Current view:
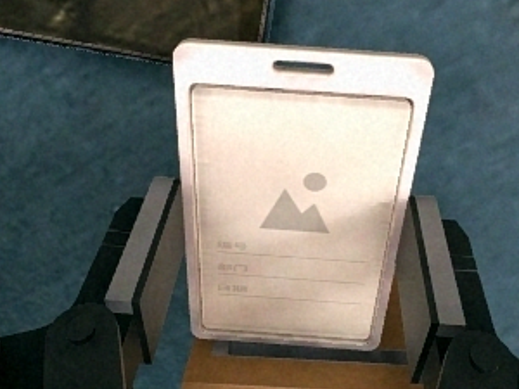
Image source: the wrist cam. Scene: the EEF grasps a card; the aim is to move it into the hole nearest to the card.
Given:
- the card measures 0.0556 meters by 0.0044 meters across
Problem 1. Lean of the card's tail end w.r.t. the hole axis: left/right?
Right
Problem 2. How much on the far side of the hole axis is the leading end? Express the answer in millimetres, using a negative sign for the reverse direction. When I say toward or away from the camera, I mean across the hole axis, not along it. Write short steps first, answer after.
Leading end at (285, 339), hole at (323, 353)
Gap along the axis ≈ 1.7 mm
Pushed straight in, it lands at (284, 343)
Its miss has a component of 7.1 px away from the camera
Scale that way ≈ 2.56 px/mm
Offset = 7.1 / 2.56 = 2.8 mm
Answer: 2.8
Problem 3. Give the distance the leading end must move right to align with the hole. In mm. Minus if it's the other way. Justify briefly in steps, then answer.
Leading end at (285, 339), hole at (323, 353)
Gap along the axis ≈ 1.7 mm
Pushed straight in, it lands at (284, 343)
Its miss has a component of 39.1 px left
Scale that way ≈ 3.36 px/mm
Offset = 39.1 / 3.36 = 11.6 mm
Answer: 11.6
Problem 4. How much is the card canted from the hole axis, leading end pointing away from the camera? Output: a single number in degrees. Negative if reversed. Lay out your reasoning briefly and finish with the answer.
Leading end at (285, 339)
50 mm back along its center line: (293, 209)
If it were straight, that would be at (290, 191)
The difference has a component of 15.3 px towards the camera
At about 1.94 px/mm, that's 15.3 / 1.94 = 7.9 mm
Its tail end leans asin(7.9 / 50) = 9° that way, so its leading end points away from the camera
Answer: 9
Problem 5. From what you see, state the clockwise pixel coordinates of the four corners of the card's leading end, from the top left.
(197, 326), (374, 339), (375, 352), (194, 339)
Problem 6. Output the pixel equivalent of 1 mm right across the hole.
3.4
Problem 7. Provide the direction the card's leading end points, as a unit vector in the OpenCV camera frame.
[-0.06, 0.87, 0.50]
